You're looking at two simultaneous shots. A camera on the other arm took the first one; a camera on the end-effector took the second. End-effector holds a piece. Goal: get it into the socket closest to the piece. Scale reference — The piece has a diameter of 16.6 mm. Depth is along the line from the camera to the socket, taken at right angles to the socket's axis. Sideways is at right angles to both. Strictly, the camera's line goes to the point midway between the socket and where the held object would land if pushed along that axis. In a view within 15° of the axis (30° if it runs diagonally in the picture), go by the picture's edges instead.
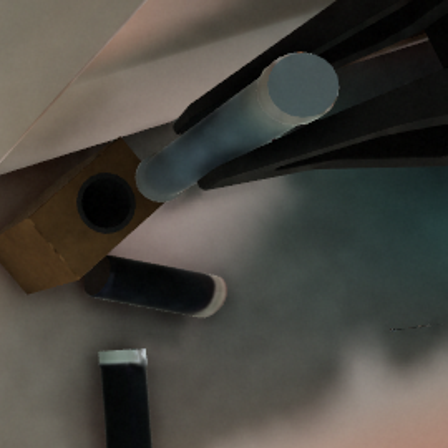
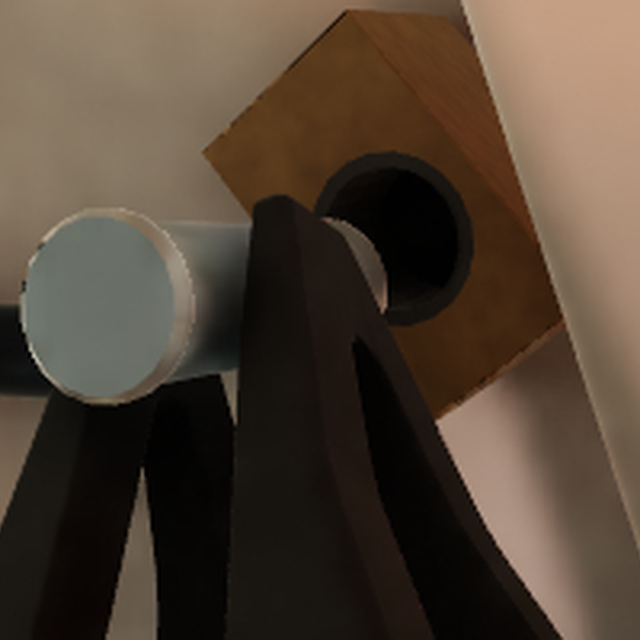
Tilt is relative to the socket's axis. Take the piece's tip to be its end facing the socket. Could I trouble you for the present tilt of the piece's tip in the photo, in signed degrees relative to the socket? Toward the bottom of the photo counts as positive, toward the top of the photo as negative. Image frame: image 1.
+5°
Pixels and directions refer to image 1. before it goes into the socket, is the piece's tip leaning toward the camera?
no
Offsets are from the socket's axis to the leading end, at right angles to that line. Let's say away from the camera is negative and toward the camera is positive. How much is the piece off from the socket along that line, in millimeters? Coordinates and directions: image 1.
-3.1 mm
